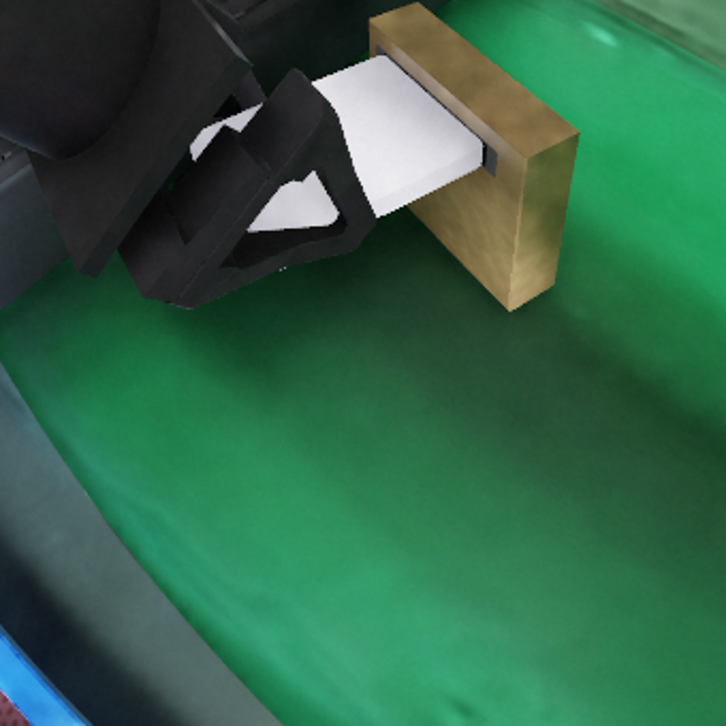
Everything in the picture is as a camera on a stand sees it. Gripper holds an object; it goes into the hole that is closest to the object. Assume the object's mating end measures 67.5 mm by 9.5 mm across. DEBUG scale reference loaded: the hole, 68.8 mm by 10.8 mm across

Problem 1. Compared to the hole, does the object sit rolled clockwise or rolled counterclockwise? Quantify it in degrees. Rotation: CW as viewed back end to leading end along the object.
0 degrees

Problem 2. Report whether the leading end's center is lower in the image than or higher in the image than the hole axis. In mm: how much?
0 mm

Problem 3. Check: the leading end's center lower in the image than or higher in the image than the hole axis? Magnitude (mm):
0 mm

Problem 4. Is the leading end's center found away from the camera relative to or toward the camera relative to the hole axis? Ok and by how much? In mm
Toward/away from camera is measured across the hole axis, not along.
2 mm toward

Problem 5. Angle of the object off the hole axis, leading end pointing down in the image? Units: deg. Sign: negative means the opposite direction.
-1

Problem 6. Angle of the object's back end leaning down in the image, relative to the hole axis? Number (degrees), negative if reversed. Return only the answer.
+1

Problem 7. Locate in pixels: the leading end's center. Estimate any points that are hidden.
[431, 105]

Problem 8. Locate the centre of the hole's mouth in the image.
[431, 106]

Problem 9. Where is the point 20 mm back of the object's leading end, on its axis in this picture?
[387, 125]

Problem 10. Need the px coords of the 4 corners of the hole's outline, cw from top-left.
[383, 51], [486, 145], [485, 167], [384, 73]

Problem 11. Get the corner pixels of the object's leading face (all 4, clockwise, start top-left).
[384, 53], [485, 143], [484, 163], [385, 72]

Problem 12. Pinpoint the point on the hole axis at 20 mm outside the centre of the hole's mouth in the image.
[387, 125]

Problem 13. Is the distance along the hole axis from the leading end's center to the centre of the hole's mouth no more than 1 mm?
yes

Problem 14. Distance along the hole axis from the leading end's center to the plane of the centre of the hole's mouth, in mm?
1 mm

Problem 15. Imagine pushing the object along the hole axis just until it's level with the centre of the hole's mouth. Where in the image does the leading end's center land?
[433, 104]

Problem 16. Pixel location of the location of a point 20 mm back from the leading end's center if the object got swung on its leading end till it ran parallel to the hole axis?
[387, 124]
